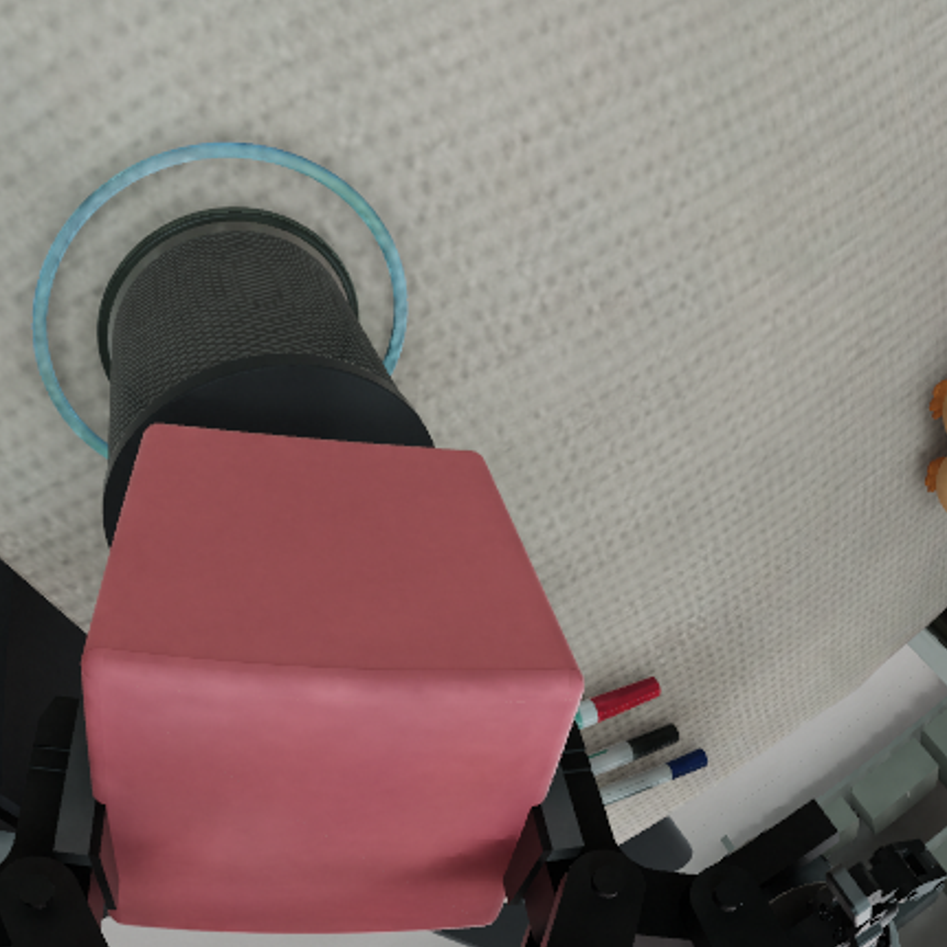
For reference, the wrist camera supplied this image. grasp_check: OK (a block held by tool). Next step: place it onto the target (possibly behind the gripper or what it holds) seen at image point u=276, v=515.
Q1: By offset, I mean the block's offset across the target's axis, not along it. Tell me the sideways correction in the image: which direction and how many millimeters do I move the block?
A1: Left, 2.3 mm
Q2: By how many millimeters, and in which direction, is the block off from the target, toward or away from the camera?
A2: 5.6 mm toward the camera
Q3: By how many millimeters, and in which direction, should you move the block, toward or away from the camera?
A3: 5.6 mm away from the camera
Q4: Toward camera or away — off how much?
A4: 5.6 mm toward the camera.
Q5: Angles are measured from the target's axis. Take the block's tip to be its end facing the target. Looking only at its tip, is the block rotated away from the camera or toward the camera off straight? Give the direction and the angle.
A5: Away from the camera, 8°
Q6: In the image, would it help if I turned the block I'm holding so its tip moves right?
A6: No
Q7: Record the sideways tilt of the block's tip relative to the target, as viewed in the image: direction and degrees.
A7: Right, 8°
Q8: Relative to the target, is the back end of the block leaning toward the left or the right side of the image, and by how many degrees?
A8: Toward the left side, 8 degrees
